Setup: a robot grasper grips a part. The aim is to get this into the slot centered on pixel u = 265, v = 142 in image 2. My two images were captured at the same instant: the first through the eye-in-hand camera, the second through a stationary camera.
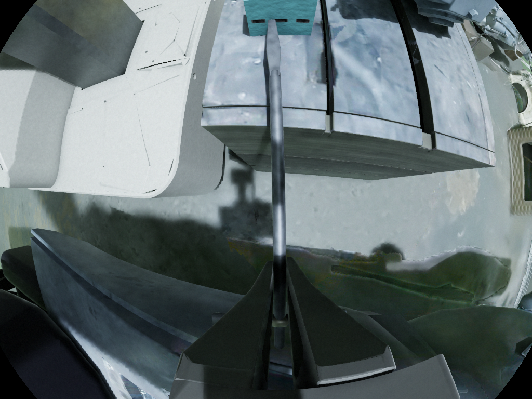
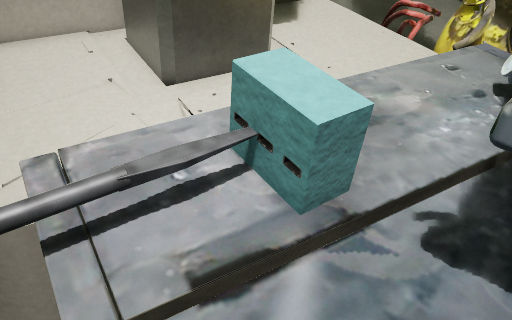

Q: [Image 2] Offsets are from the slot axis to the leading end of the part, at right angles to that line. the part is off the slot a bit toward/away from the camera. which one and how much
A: away, 3.4 mm
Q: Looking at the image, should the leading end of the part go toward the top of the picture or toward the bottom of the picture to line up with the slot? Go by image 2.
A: down
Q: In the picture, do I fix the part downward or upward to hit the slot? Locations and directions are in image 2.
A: Fix it downward in the picture.
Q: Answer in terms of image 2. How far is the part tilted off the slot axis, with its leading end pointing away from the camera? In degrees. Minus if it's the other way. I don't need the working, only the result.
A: 0.5
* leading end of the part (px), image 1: [271, 19]
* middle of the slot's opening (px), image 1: [280, 20]
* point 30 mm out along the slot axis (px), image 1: [282, 50]
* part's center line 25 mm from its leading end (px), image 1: [273, 44]
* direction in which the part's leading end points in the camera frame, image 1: [-0.02, -1.00, -0.03]
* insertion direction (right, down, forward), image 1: [-0.02, -1.00, -0.04]
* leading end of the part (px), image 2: [253, 130]
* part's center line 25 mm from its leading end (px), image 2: [193, 152]
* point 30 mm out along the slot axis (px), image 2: [190, 170]
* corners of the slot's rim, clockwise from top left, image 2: [258, 132], [272, 145], [271, 152], [257, 140]
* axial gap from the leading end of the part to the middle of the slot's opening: 0.7 mm
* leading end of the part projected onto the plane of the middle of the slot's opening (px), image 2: [255, 130]
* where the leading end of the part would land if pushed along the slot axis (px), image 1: [271, 19]
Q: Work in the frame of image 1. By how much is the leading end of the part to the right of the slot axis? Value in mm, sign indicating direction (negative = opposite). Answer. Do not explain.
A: -6.1
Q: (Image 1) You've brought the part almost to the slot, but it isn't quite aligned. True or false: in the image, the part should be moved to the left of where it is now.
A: False
